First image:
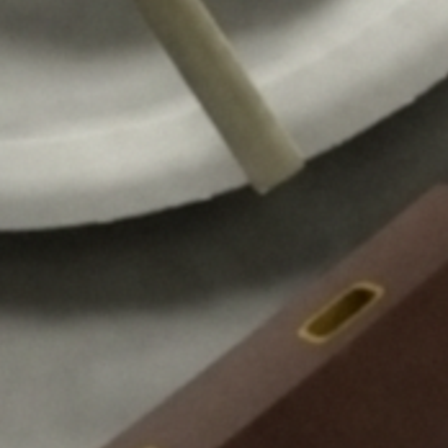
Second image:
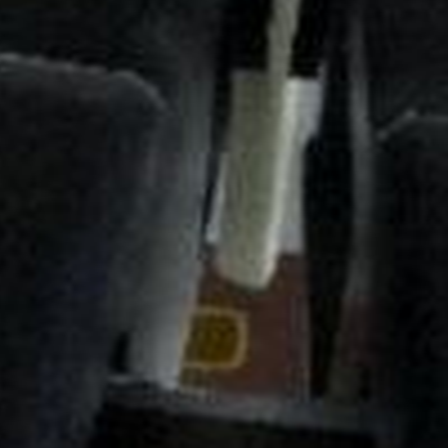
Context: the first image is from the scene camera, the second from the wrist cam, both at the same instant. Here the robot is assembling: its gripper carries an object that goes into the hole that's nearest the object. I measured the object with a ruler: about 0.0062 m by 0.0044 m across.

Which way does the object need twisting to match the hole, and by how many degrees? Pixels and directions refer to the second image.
Counterclockwise, 23°
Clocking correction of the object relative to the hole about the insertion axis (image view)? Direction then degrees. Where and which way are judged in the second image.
CCW 23 deg
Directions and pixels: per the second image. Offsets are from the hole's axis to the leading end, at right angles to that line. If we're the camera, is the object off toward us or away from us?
away from us
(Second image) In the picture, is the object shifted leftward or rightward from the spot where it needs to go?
It's shifted rightward.
